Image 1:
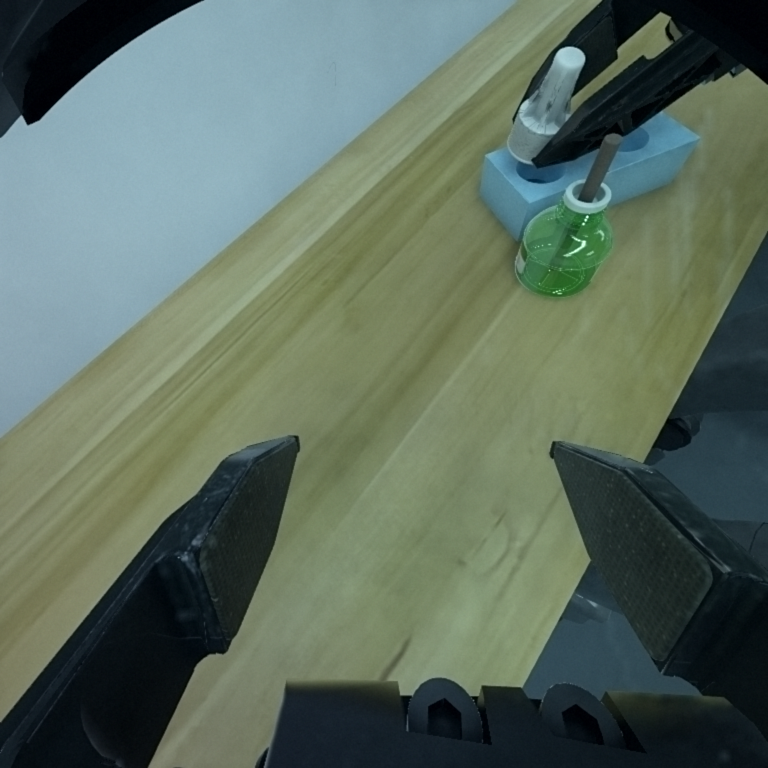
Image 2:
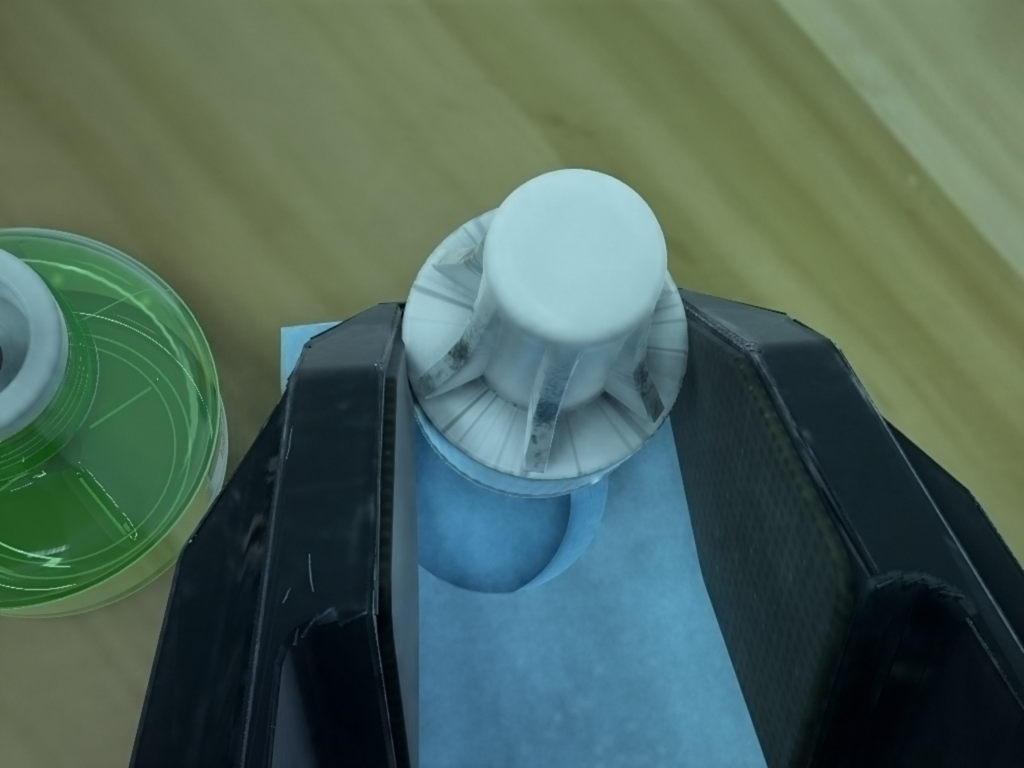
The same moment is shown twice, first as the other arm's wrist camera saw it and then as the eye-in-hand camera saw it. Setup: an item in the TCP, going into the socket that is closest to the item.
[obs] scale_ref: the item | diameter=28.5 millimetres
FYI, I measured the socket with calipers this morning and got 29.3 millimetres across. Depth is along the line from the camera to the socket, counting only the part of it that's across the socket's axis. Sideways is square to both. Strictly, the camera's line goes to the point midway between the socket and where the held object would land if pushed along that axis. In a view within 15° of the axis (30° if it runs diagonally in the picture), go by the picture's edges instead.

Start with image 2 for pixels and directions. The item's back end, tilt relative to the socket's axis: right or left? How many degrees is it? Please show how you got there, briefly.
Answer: Leading end at (533, 371)
30 mm back along its center line: (560, 299)
If it were straight, that would be at (619, 273)
The difference has a component of 58.6 px left
At about 11.45 px/mm, that's 58.6 / 11.45 = 5.1 mm
Its back end leans asin(5.1 / 30) = 10° that way, so its leading end points right
So: Left, 10°

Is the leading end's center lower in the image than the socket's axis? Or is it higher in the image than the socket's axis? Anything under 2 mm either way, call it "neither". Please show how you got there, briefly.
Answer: Leading end at (533, 371), socket at (495, 472)
Gap along the axis ≈ 13.8 mm
Pushed straight in, it lands at (507, 402)
Its miss has a component of 70.8 px up in the image
Scale that way ≈ 7.81 px/mm
Offset = 70.8 / 7.81 = 9.1 mm
So: Higher

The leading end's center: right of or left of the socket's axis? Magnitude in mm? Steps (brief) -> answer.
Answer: Leading end at (533, 371), socket at (495, 472)
Gap along the axis ≈ 13.8 mm
Pushed straight in, it lands at (507, 402)
Its miss has a component of 11.8 px right
Scale that way ≈ 7.82 px/mm
Offset = 11.8 / 7.82 = 1.5 mm
So: Right, 1.5 mm

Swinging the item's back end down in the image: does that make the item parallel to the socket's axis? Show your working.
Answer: Leading end at (533, 371)
30 mm back along its center line: (560, 299)
If it were straight, that would be at (619, 273)
The difference has a component of 28.7 px down in the image
At about 11.14 px/mm, that's 28.7 / 11.14 = 2.6 mm
Its back end leans asin(2.6 / 30) = 5° that way, so its leading end points up in the image
So: No

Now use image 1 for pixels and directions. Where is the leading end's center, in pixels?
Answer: (531, 145)

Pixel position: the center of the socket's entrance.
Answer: (541, 167)

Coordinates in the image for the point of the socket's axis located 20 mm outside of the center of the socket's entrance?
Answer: (552, 131)

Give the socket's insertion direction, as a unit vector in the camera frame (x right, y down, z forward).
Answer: [0.12, 0.42, 0.90]

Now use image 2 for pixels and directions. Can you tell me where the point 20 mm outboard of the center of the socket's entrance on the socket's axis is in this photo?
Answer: (534, 437)

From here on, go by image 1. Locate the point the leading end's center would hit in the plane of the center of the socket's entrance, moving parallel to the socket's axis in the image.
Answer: (525, 169)
